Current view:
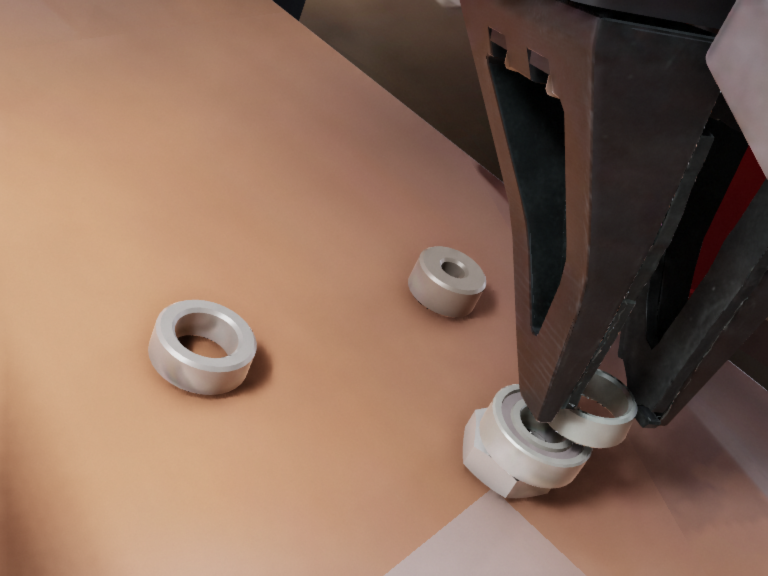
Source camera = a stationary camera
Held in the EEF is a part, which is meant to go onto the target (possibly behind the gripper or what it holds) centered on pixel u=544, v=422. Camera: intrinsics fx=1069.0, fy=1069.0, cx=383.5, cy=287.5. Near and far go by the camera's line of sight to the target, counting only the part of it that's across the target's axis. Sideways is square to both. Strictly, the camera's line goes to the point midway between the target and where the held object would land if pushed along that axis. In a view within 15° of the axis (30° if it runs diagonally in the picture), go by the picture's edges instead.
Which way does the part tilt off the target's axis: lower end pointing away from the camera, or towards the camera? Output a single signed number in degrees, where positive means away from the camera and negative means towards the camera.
-1
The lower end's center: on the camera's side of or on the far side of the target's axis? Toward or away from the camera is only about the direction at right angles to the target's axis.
far side
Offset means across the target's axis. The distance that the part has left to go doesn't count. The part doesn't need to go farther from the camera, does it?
No, it doesn't.
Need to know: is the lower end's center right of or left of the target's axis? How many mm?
right, 5.8 mm
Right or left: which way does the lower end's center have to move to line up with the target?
left
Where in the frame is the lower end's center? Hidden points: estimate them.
(582, 419)
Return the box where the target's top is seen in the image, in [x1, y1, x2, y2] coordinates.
[493, 382, 594, 465]
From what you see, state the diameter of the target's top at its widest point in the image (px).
113 px
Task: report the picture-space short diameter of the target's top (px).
67 px
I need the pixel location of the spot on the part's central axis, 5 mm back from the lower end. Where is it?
(591, 399)
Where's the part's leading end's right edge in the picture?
(624, 440)
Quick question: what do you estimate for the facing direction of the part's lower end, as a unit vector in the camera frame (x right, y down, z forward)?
[-0.23, 0.82, 0.52]
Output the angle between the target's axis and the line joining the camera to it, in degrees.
53°
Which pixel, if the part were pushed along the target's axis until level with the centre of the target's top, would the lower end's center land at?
(576, 428)
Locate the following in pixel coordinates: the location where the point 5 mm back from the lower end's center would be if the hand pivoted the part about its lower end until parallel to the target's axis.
(594, 401)
